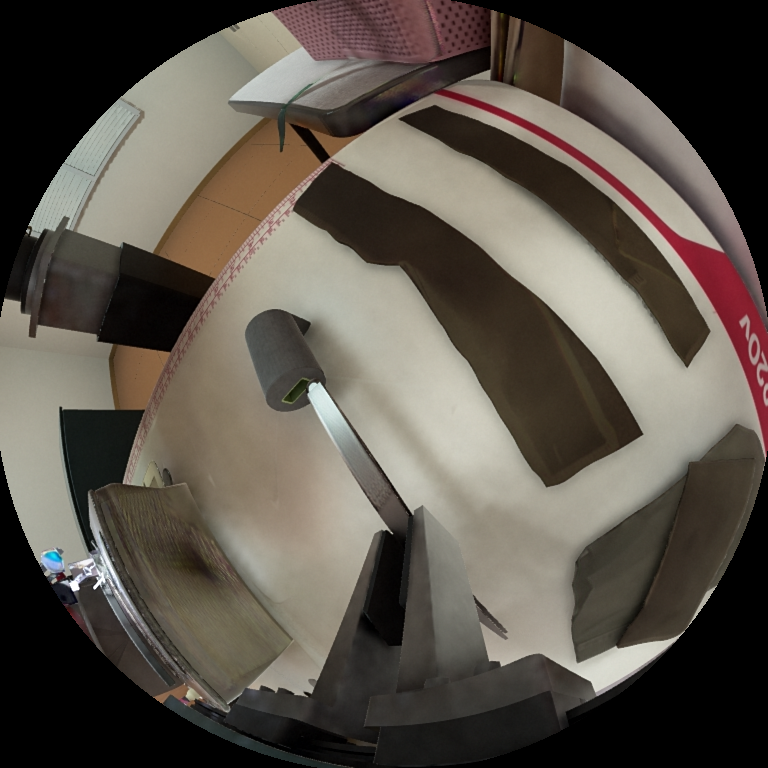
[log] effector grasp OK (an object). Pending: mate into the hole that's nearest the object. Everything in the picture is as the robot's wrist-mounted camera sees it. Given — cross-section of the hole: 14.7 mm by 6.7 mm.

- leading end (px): [309, 380]
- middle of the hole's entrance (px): [297, 391]
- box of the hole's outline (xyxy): [282, 378, 311, 402]
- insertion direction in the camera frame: [-0.52, -0.72, 0.46]
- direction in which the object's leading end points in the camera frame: [-0.57, -0.76, 0.32]
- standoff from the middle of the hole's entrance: 1 mm
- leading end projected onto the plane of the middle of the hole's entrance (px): [308, 378]
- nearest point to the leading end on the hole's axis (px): [298, 393]
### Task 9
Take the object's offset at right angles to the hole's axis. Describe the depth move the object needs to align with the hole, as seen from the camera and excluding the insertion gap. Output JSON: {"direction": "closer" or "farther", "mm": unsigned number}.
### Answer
{"direction": "farther", "mm": 4}
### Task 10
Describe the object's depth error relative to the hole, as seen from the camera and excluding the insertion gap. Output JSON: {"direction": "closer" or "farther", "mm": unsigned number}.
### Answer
{"direction": "closer", "mm": 4}
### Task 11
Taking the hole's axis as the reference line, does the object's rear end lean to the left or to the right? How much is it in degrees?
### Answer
right, 4°
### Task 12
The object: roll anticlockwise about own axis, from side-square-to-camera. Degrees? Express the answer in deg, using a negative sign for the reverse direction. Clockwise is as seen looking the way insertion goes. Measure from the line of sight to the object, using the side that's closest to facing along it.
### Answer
25
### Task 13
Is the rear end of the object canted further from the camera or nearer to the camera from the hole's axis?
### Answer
further
